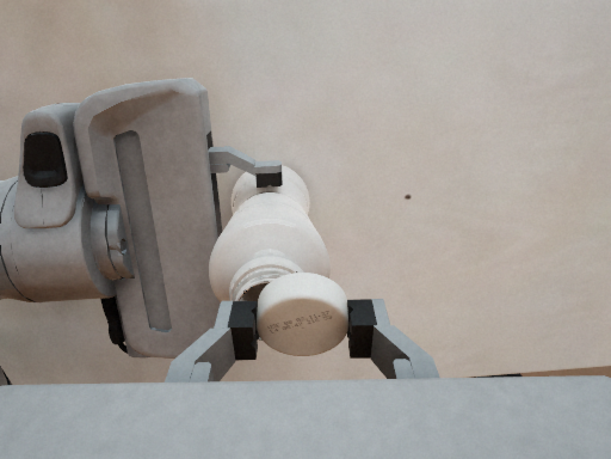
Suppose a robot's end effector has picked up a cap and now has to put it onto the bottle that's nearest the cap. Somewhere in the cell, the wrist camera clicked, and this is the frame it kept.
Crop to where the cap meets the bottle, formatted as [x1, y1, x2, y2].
[190, 210, 390, 410]
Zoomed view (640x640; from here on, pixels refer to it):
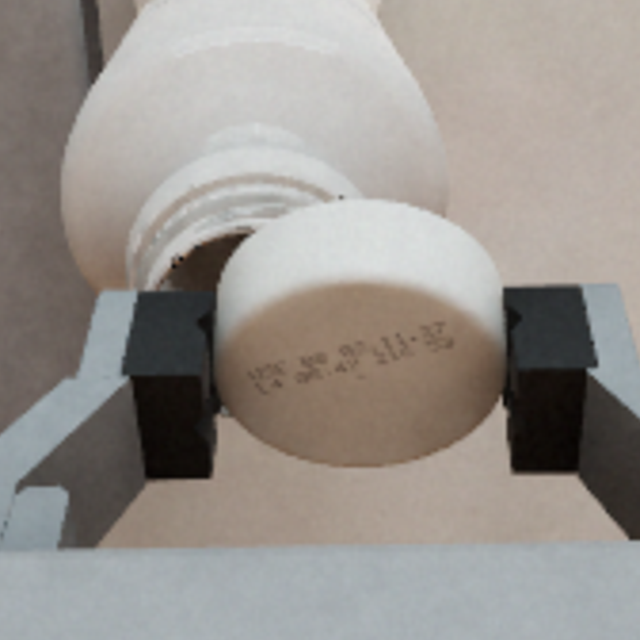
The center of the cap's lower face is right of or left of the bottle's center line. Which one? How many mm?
15 mm right
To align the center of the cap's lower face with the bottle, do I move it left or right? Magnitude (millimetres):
15 mm left
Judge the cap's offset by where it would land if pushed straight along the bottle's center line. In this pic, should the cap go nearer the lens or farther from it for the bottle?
Farther
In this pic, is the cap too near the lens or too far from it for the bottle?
Too near
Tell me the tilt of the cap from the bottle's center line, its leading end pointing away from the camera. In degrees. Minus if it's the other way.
-15
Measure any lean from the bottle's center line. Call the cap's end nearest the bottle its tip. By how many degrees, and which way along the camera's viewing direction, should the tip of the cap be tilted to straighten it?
15° away from the camera
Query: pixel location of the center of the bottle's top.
(256, 326)
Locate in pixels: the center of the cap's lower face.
(360, 304)
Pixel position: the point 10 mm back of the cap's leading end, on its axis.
(360, 362)
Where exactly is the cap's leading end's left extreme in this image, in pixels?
(217, 306)
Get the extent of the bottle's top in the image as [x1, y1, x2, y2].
[140, 223, 371, 422]
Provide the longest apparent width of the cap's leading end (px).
285
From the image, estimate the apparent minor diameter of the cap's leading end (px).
201
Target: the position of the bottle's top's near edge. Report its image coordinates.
(248, 222)
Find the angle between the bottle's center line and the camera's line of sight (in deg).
32
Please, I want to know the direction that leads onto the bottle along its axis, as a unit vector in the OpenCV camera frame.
[-0.08, -0.36, 0.93]
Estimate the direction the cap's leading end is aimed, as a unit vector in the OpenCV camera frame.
[-0.01, -0.59, 0.81]
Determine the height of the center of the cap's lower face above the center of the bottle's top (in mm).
10
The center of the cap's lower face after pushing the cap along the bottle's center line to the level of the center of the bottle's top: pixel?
(355, 267)
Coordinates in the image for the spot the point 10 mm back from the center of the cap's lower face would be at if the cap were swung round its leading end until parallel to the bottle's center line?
(366, 346)
